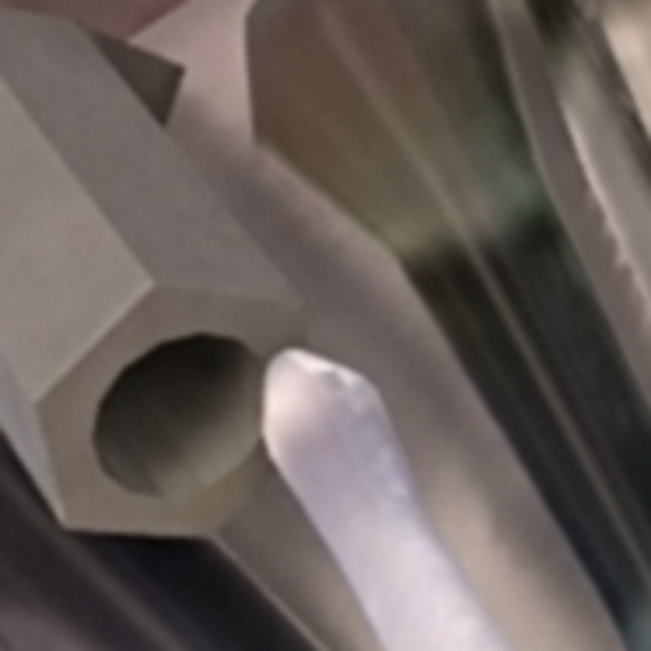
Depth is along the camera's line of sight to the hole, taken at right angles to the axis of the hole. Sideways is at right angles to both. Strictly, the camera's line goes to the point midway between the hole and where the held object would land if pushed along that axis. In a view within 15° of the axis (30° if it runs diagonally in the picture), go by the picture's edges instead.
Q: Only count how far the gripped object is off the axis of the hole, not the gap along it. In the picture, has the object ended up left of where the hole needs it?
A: No
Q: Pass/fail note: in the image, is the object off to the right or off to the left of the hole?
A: Off to the right
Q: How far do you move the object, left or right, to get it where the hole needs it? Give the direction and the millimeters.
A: 8 mm left
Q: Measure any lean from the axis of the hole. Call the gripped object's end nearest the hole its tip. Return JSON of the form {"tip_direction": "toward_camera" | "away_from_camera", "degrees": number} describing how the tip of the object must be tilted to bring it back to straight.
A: {"tip_direction": "toward_camera", "degrees": 8.1}
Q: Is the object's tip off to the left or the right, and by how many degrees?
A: The right, 4.8°
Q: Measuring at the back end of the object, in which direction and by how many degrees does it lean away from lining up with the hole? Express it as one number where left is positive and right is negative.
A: +4.8°
